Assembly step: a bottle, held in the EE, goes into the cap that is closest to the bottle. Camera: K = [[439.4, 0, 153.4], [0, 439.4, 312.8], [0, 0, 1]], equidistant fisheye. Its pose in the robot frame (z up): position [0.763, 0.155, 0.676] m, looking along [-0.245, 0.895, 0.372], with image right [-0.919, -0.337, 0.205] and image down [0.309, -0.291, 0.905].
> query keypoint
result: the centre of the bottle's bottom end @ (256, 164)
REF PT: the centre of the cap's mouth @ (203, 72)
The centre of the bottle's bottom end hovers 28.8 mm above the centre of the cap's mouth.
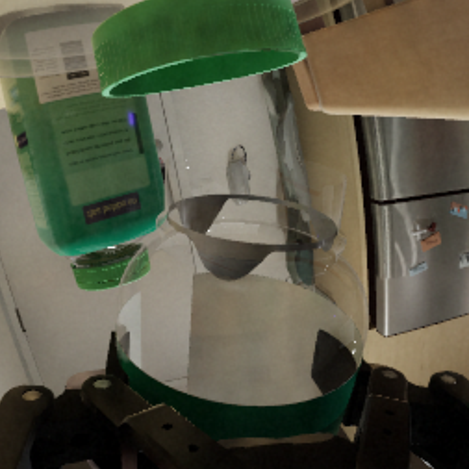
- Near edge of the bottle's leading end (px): (261, 183)
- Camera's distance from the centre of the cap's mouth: 13.2 cm
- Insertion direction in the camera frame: [-0.21, -0.91, -0.37]
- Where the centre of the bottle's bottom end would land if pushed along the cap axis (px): (237, 63)
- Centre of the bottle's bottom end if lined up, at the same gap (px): (222, 167)
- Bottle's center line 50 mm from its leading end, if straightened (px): (278, 327)
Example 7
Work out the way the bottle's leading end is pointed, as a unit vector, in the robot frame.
[-0.15, -0.19, -0.97]
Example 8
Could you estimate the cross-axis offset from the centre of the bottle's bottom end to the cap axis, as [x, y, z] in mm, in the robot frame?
[4.9, 10.8, 0.0]
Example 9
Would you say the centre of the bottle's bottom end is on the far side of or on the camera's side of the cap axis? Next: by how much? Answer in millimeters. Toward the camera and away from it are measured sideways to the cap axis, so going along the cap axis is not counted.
Hard to tell from this view: somewhere between 12 mm to the camera's side and 5 mm to the far side. I'd look again from closer, or from another side.
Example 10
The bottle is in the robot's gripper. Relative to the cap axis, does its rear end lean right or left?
Left
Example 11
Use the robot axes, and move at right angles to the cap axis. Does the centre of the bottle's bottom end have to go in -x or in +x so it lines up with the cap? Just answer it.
+x
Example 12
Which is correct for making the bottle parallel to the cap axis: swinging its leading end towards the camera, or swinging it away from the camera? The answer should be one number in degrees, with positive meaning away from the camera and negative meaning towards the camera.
5
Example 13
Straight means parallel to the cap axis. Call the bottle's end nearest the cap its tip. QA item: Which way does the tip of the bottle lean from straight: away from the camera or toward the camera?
The tip leans 5° toward the camera.
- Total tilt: 14 degrees
